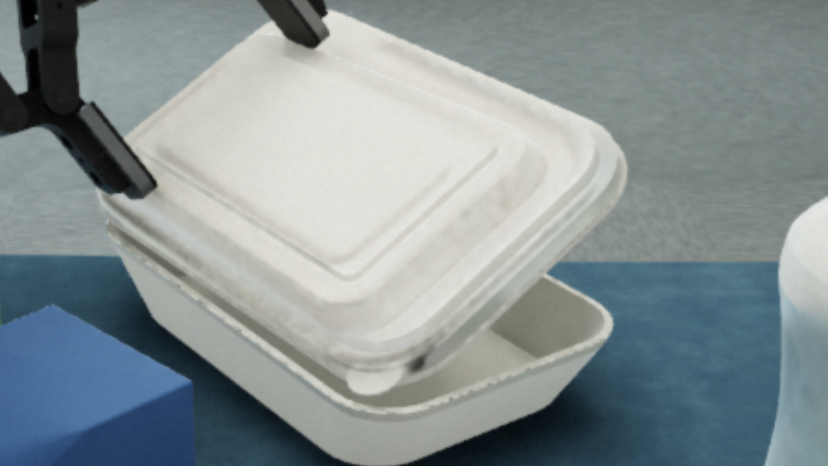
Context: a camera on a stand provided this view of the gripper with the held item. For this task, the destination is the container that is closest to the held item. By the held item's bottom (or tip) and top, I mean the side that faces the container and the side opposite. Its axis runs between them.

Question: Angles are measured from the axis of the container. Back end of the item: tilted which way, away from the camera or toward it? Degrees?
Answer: Toward the camera, 18°
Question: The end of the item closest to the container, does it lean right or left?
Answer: It leans right.
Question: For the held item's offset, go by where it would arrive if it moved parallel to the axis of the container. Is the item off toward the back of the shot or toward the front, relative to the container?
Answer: Toward the back
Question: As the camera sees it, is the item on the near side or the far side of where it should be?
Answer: the far side
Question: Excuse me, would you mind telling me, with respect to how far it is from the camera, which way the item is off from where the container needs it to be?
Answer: Too far from the camera
